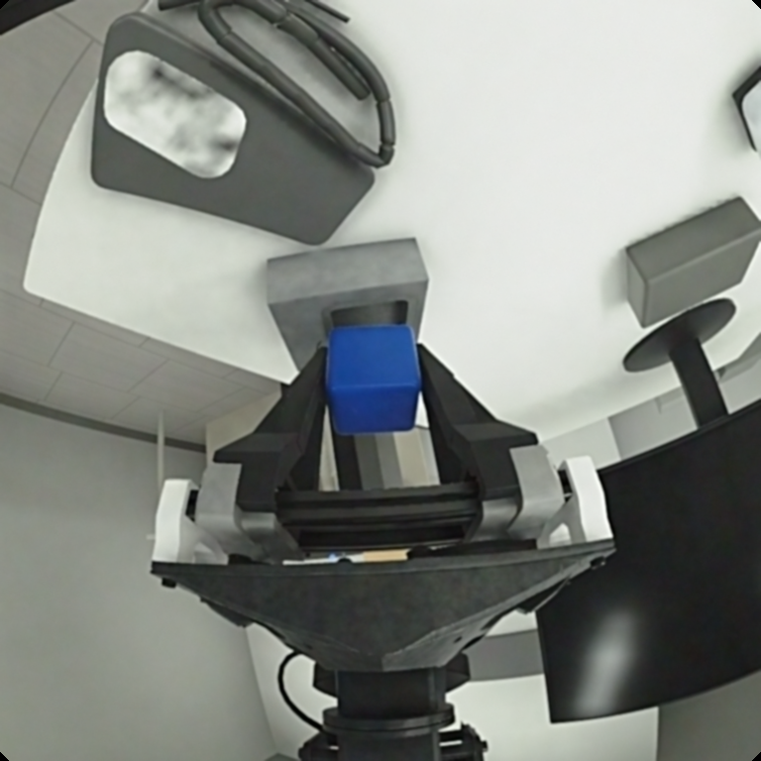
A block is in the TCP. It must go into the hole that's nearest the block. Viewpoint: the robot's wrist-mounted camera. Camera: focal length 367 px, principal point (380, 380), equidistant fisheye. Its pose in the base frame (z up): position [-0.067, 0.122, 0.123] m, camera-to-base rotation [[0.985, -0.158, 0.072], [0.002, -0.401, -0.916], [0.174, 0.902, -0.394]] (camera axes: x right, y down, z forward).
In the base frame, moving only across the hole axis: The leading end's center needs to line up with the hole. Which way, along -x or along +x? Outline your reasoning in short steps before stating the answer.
Move right ≈ 1.8 mm, along [1.00, 0.07, 0.00]
Move to the far side ≈ 4.5 mm, along [0.07, -1.00, 0.00]
x: 1.8 × 1.0 + 4.5 × 0.07 = 2.1 mm
Answer: +x

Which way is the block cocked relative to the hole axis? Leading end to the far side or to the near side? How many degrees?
far side, 16 deg

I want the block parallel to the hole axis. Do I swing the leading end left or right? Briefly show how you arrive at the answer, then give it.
Leading end at (371, 351)
30 mm back along its center line: (373, 397)
If it were straight, that would be at (381, 404)
The difference has a component of 6.1 px left
At about 2.09 px/mm, that's 6.1 / 2.09 = 2.9 mm
Its back end leans asin(2.9 / 30) = 6° that way, so its leading end points right
Answer: left

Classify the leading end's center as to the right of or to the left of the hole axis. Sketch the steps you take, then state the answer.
Leading end at (371, 351), hole at (370, 326)
Gap along the axis ≈ 18.1 mm
Pushed straight in, it lands at (366, 322)
Its miss has a component of 3.2 px left
Scale that way ≈ 1.82 px/mm
Offset = 3.2 / 1.82 = 1.8 mm
Answer: left

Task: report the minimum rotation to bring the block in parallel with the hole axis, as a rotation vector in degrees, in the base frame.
[15, 7, 0]

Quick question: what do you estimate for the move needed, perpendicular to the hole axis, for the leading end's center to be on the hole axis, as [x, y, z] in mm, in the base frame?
[2.1, -4.4, 0.0]

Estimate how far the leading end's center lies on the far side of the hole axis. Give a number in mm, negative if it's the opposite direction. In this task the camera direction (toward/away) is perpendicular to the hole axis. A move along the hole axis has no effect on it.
-4.5

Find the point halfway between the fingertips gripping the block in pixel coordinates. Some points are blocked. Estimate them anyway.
(372, 362)

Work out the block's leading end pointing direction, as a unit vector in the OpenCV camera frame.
[-0.05, -0.78, 0.63]
